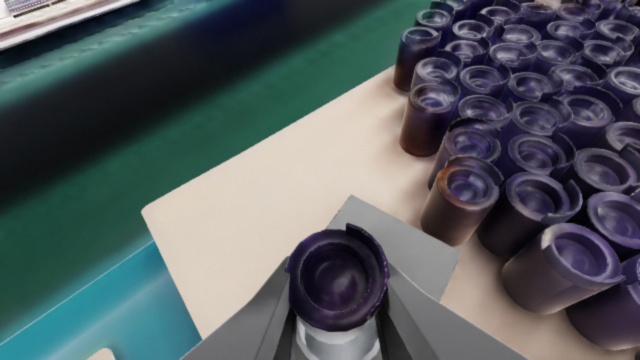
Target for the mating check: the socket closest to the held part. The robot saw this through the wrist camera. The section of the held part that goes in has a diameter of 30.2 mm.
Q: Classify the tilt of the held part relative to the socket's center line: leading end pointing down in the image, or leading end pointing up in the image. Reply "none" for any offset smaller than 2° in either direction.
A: up
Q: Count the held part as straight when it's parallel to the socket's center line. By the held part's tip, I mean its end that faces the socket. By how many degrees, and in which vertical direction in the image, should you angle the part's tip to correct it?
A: 5° down
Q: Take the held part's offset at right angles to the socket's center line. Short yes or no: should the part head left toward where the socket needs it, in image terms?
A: No
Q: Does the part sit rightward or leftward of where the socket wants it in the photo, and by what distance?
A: Leftward, 2 mm
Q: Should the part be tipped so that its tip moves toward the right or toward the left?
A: Its tip should move toward the right.
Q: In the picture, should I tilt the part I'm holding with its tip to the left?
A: No
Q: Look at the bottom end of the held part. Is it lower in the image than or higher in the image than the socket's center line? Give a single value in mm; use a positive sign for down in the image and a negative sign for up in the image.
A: -4
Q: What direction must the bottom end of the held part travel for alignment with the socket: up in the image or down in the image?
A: down
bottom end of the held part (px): (333,302)
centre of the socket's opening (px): (338,317)
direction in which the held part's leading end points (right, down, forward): [0.03, 0.52, 0.85]
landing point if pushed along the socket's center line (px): (334,308)
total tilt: 5°
